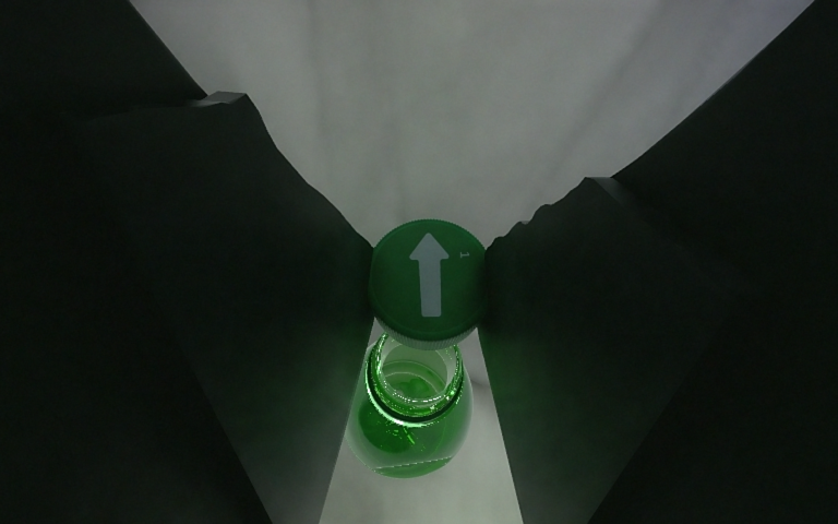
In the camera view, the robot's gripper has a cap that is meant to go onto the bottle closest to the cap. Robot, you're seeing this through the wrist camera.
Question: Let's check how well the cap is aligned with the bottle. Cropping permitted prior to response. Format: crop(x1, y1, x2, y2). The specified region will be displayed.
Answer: crop(260, 170, 550, 460)
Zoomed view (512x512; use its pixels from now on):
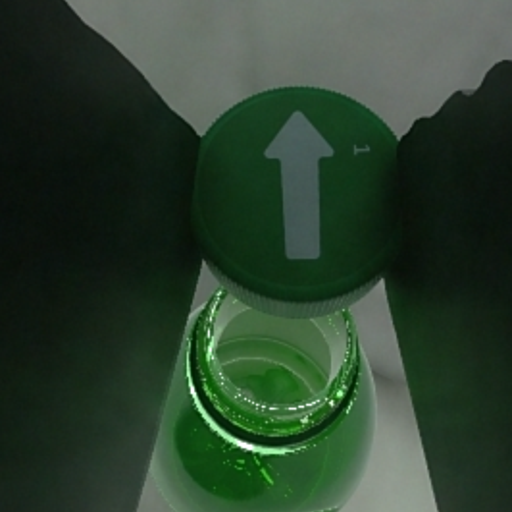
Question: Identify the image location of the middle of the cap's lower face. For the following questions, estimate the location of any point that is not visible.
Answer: [297, 214]
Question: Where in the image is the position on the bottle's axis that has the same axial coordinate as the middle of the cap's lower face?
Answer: [291, 293]
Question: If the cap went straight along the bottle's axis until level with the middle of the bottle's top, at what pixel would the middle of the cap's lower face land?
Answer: [286, 263]
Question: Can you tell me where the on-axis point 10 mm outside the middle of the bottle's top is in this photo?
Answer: [285, 314]
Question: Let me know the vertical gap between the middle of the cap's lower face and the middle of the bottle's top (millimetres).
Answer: 19.1 mm
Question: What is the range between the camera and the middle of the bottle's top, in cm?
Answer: 10.1 cm
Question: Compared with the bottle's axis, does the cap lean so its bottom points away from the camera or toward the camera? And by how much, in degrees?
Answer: away, 10°
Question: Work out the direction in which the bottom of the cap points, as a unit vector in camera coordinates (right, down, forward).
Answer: [0.00, 0.39, 0.92]
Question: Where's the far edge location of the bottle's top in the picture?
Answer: [297, 263]
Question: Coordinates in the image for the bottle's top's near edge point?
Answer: [261, 413]
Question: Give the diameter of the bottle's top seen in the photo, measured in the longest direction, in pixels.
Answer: 156 px
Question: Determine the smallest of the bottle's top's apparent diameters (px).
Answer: 149 px
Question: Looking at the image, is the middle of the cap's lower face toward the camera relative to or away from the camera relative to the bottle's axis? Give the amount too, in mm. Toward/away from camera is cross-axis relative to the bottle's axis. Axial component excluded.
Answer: away, 11.8 mm
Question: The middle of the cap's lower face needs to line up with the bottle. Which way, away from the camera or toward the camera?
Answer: toward
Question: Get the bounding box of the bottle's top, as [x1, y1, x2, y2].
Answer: [203, 261, 356, 414]
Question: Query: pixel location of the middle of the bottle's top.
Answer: [280, 333]
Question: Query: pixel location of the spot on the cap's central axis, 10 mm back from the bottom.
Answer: [299, 190]
